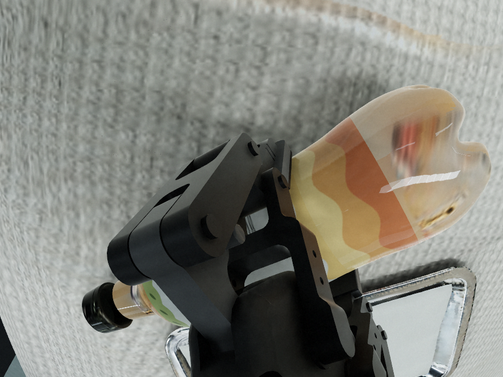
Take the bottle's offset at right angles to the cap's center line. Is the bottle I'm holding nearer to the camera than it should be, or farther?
It's nearer than it should be.

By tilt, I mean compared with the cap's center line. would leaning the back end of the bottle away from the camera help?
yes

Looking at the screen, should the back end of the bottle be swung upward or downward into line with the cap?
upward
